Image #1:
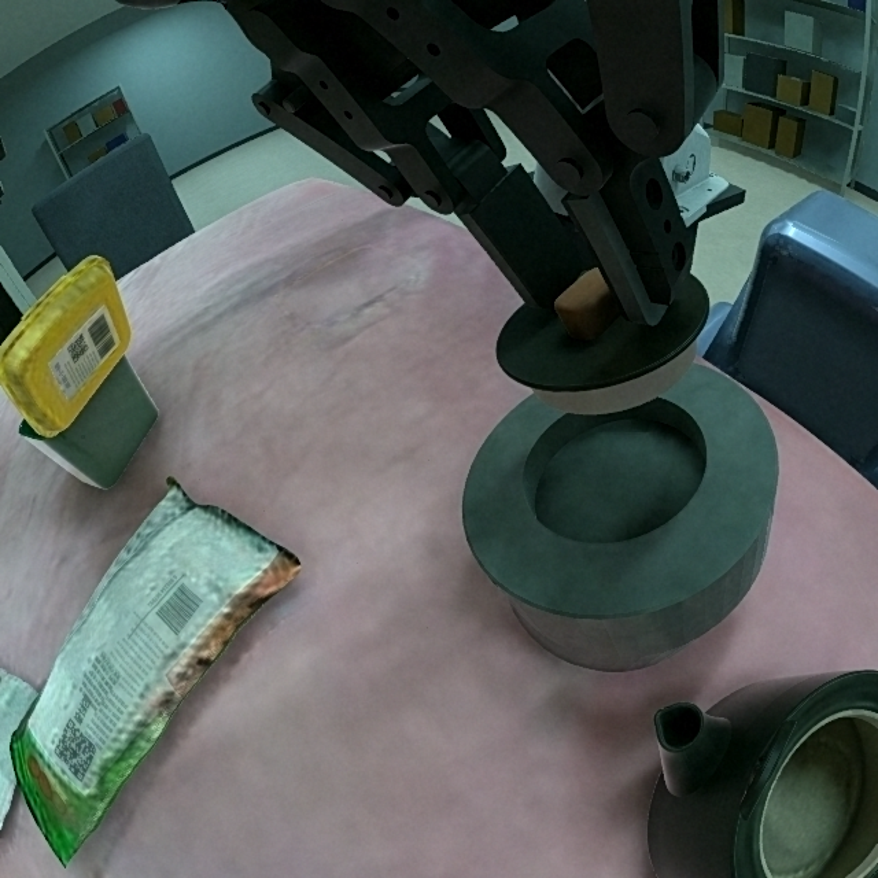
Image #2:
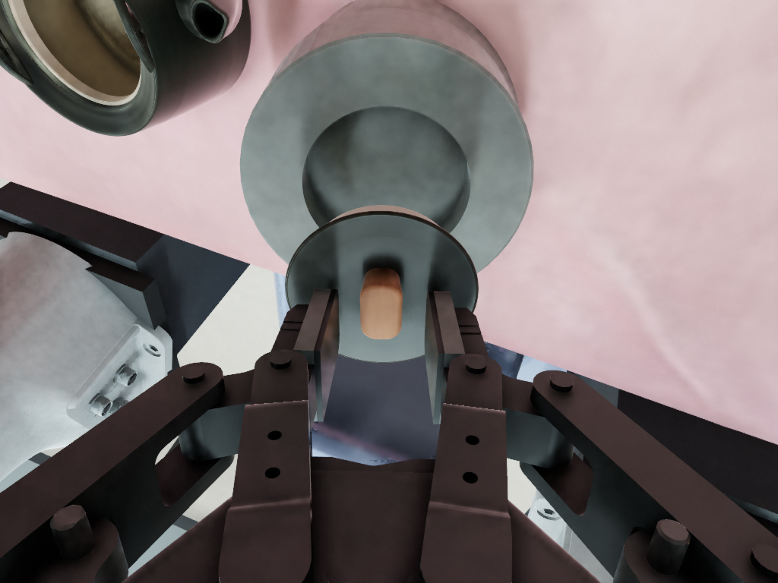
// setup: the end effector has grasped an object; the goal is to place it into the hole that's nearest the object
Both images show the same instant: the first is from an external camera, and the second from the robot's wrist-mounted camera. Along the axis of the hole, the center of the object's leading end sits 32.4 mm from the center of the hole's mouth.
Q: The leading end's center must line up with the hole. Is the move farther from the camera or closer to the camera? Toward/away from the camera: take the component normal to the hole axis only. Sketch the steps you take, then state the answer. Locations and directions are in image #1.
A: Image #1: leading end at (611, 353), hole at (611, 459)
Image #2: leading end at (382, 270), hole at (386, 189)
Let g be the gap along the axis, d the offset away from image #1's camera, and s the offset to the right in image #1
s ≈ 9.4 mm
In image #1 it looks 27.7 mm out along the axis: 0.68 g + 0.73 d - 0.03 s = 27.7
In image #2 it looks 0.1 mm across the axis (right is positive): 0.76 d - 0.65 s = 0.1
Solving: g = 32.4 mm, d = 8.2 mm
=> Closer

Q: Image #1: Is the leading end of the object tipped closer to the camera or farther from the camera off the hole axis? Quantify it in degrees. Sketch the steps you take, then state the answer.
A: If it were straight, the object would be seen about 55° from end-on
It's seen about 56° from end-on
Its back end leans 56 - 55 = 1° farther from the camera, so its leading end points closer to the camera
=> 1° closer
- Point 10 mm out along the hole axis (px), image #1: (604, 437)
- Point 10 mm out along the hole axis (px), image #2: (385, 203)
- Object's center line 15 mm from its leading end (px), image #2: (381, 299)
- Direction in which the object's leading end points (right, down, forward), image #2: [0.01, -0.63, 0.78]
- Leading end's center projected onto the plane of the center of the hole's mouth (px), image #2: (385, 219)
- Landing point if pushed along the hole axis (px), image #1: (633, 433)
